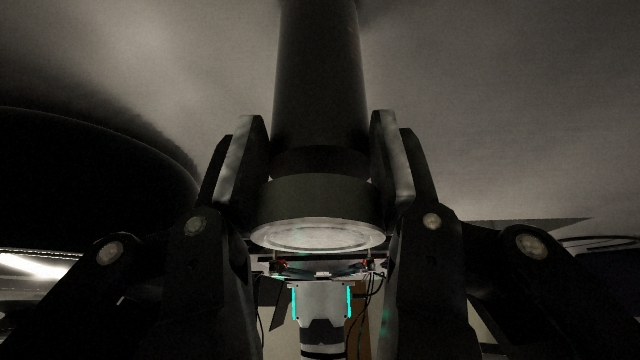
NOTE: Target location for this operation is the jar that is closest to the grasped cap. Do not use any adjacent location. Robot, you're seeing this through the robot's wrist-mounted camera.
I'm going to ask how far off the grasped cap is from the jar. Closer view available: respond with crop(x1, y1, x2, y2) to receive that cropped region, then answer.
crop(230, 50, 450, 270)
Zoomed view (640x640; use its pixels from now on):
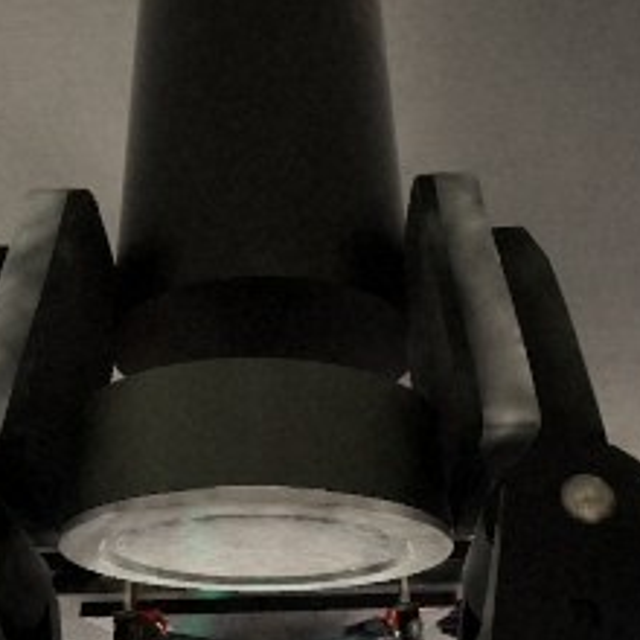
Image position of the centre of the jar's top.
[264, 359]
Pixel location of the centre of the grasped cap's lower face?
[256, 441]
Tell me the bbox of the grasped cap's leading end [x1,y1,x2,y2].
[71, 357, 441, 494]
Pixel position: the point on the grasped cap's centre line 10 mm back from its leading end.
[255, 530]
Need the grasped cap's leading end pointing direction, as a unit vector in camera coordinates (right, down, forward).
[0.00, -0.90, 0.44]
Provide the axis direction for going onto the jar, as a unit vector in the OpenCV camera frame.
[-0.01, -0.91, 0.42]
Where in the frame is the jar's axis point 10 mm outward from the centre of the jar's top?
[265, 430]
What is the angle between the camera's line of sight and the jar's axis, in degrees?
63.8°
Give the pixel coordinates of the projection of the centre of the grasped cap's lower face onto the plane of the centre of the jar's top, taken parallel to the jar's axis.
[255, 324]
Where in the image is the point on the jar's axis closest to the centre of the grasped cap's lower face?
[265, 467]
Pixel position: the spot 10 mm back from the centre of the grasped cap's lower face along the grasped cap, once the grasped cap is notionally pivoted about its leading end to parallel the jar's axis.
[257, 530]
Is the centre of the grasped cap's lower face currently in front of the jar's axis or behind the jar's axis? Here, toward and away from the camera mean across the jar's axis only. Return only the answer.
In front
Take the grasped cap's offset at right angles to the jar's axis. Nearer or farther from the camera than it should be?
nearer
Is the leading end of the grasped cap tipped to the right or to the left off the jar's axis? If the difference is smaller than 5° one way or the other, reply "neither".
neither
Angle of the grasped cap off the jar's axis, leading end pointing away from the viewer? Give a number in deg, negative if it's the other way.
1.2
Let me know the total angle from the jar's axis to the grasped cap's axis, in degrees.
1.3°
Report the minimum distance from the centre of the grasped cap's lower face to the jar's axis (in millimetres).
10 mm
